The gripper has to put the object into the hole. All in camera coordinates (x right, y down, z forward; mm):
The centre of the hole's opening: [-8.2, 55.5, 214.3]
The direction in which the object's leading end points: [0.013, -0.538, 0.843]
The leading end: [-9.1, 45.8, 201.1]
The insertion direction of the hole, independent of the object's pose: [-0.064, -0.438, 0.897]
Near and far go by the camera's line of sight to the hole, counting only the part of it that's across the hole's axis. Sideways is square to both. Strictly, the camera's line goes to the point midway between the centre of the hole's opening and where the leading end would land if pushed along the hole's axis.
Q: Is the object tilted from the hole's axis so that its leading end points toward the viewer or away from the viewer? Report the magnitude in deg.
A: 6° toward

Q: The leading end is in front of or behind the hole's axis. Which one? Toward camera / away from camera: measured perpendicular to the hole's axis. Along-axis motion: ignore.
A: In front

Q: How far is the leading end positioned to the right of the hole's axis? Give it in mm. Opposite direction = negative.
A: -1.2

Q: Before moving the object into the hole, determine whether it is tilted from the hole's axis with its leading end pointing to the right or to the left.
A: Right
